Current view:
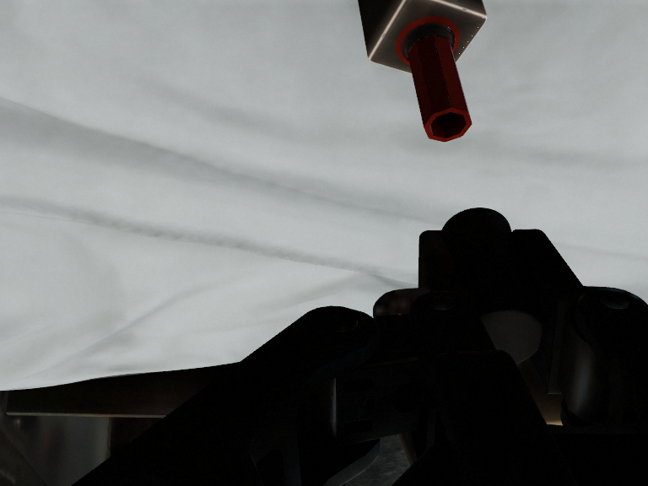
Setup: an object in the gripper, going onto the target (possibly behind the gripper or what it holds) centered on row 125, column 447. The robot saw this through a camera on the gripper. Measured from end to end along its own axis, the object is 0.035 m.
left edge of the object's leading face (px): [440, 243]
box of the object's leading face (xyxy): [439, 206, 510, 262]
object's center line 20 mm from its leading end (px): [489, 291]
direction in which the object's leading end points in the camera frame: [0.01, -0.62, 0.79]
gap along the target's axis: 33 mm
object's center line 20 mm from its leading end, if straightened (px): [492, 308]
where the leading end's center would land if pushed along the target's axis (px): [450, 135]
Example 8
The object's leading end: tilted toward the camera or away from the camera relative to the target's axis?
away
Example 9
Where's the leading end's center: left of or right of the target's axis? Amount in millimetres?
0 mm
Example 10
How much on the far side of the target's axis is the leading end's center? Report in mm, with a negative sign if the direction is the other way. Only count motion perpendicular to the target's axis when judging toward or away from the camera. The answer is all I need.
4
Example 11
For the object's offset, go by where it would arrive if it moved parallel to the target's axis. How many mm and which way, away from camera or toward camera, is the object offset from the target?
4 mm away from the camera.
